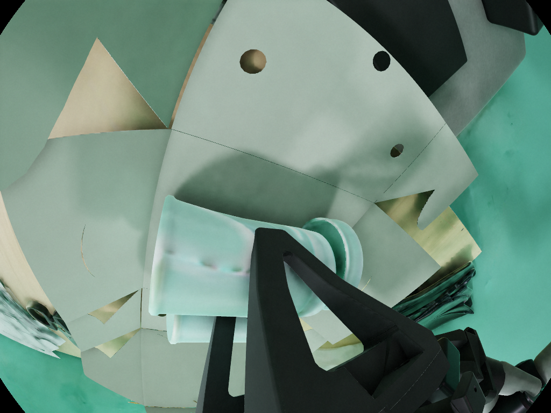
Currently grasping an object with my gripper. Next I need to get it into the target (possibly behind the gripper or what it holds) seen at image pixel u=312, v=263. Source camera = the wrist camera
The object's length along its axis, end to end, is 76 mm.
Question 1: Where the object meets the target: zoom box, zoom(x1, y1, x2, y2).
zoom(50, 90, 350, 390)
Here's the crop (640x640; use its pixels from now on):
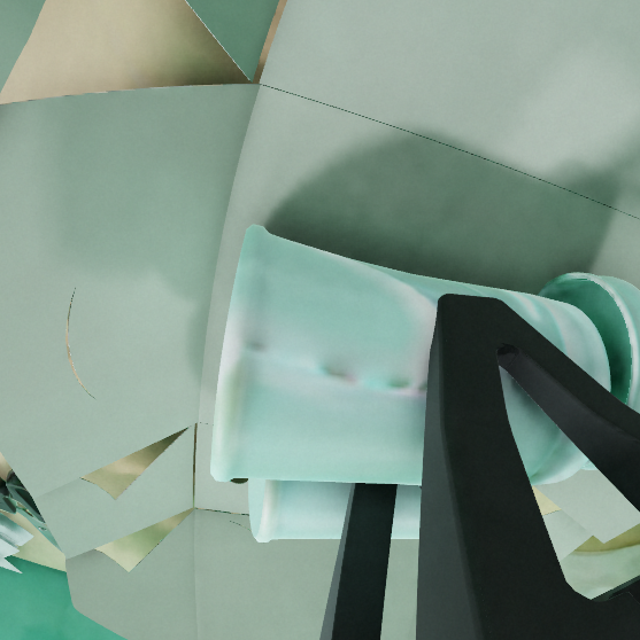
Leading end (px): (544, 392)
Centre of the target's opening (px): (560, 370)
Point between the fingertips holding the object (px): (424, 363)
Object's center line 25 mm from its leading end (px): (457, 385)
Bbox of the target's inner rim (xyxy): [508, 277, 631, 463]
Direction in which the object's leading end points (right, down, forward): [0.86, 0.22, 0.46]
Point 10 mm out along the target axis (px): (529, 366)
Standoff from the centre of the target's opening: 3 mm
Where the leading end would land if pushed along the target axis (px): (552, 392)
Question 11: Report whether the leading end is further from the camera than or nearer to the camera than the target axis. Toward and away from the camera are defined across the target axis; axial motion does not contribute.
Further
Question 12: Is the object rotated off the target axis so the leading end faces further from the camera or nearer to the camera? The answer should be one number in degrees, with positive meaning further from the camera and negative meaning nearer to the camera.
0
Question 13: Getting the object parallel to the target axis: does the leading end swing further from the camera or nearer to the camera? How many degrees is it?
0 degrees
